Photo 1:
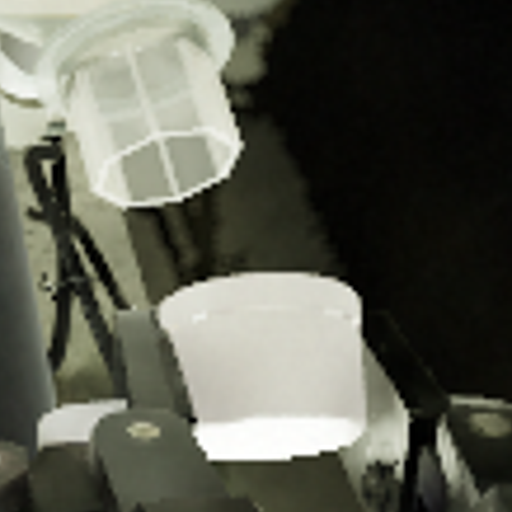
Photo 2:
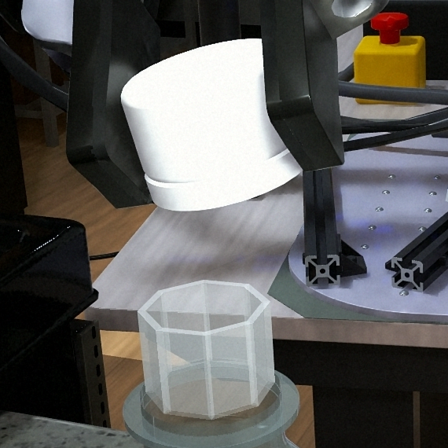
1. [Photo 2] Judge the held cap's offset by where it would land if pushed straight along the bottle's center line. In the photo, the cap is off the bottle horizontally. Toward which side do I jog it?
The left side
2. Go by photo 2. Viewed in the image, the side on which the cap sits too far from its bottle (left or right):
Right
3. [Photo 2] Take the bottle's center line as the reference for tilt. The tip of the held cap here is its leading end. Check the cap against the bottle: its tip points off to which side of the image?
Right
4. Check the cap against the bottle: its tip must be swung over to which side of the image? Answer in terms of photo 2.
Left
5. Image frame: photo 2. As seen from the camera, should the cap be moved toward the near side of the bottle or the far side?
far
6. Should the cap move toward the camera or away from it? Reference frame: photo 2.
away
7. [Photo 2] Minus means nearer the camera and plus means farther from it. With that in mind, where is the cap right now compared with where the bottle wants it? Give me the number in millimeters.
-1 mm
